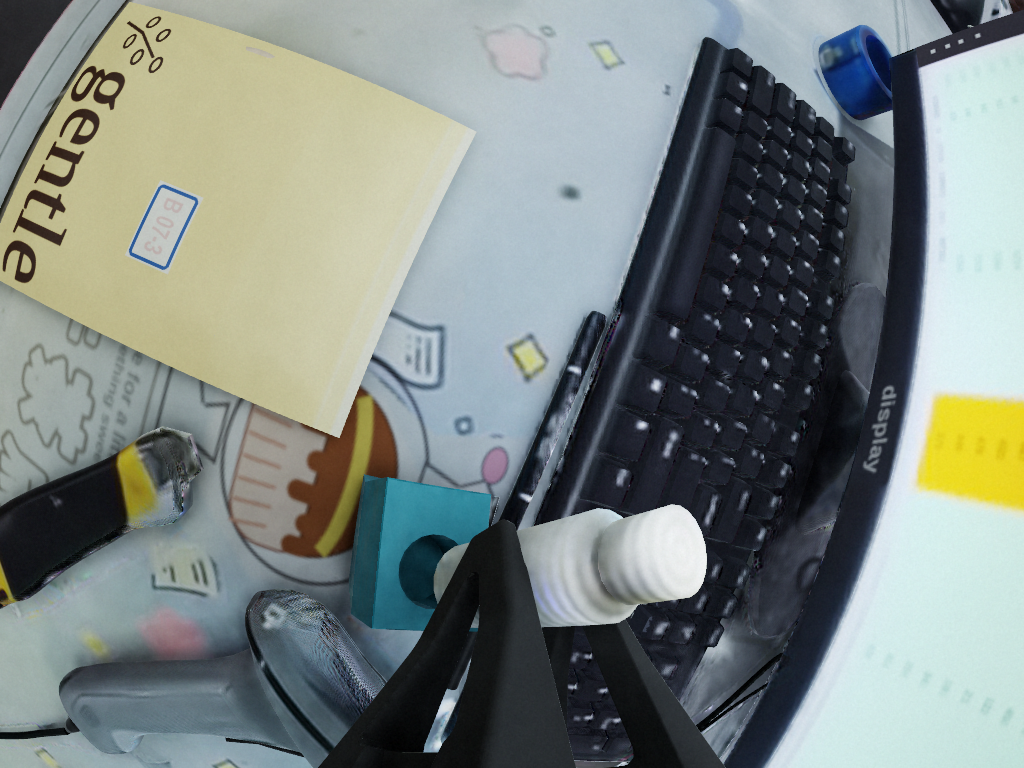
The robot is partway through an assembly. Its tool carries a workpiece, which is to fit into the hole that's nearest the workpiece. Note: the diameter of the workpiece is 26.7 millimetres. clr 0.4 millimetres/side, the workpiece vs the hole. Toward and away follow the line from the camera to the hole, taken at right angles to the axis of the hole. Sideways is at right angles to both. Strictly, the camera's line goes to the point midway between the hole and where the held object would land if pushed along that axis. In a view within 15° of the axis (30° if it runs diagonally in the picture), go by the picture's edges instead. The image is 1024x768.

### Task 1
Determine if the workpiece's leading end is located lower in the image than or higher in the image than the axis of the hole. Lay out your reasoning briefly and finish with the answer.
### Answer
Leading end at (468, 585), hole at (434, 572)
Gap along the axis ≈ 25.7 mm
Pushed straight in, it lands at (435, 577)
Its miss has a component of 5.3 px toward the bottom of the picture
Scale that way ≈ 2.72 px/mm
Offset = 5.3 / 2.72 = 1.9 mm
Answer: Lower
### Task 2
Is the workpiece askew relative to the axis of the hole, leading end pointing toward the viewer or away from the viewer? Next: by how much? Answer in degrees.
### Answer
Toward, 3°
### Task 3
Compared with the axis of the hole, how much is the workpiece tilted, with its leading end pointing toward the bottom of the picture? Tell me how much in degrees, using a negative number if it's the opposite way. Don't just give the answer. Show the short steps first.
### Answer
Leading end at (468, 585)
50 mm back along its center line: (581, 570)
If it were straight, that would be at (568, 607)
The difference has a component of 38.7 px toward the top of the picture
At about 4.18 px/mm, that's 38.7 / 4.18 = 9.3 mm
Its tail end leans asin(9.3 / 50) = 11° that way, so its leading end points toward the bottom of the picture
Answer: 11
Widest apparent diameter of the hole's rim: 75 px
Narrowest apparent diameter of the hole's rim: 70 px
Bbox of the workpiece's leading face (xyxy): [431, 545, 501, 625]
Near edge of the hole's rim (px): (399, 563)
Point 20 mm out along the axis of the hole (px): (459, 577)
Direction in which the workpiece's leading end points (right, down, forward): [-0.60, 0.38, 0.70]
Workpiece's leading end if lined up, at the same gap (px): (467, 579)
